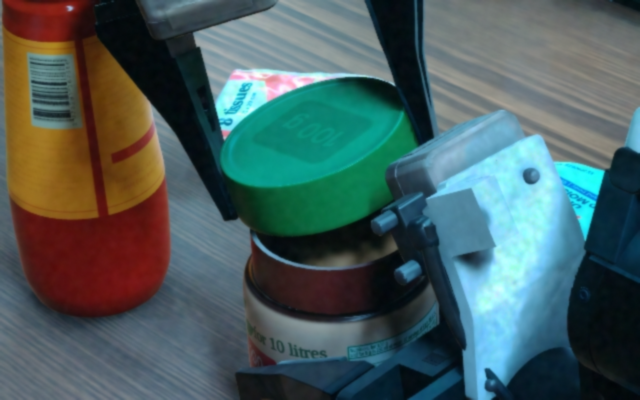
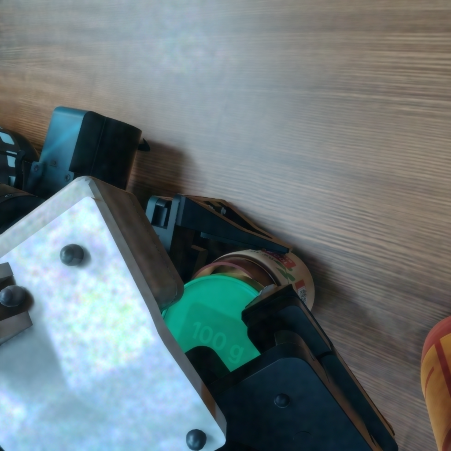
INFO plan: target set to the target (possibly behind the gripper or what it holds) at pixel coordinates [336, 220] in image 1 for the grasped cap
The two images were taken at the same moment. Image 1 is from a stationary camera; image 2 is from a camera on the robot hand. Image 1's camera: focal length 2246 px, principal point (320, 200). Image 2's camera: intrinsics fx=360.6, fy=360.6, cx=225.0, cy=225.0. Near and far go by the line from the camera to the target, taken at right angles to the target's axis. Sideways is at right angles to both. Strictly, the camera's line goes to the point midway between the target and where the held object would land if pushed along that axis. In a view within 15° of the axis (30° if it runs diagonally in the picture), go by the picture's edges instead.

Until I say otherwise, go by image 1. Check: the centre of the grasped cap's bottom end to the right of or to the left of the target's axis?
Left
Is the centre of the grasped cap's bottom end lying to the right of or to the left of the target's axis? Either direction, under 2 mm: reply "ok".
ok
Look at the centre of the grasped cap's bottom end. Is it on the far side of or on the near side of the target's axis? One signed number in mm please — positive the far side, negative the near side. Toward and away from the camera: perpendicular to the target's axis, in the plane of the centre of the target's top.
12
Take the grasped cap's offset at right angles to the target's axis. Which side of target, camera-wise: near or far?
Far.
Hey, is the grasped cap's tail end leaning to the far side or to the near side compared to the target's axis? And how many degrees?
1° to the far side
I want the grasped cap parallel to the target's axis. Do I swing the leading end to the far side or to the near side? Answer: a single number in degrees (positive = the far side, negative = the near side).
1
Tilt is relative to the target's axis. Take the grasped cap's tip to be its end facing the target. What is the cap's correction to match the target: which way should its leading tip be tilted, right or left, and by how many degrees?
Left, 15 degrees
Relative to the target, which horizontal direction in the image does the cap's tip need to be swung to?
Left
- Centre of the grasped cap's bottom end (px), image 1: (329, 177)
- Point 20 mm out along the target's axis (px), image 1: (333, 169)
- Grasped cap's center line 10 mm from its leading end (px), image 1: (320, 153)
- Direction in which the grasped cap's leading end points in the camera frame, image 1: [0.31, 0.81, 0.50]
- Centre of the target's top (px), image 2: (223, 311)
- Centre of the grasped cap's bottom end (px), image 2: (227, 333)
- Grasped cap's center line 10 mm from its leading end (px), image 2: (221, 336)
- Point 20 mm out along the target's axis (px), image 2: (206, 320)
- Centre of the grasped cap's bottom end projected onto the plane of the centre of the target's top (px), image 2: (235, 328)
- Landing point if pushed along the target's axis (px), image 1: (331, 202)
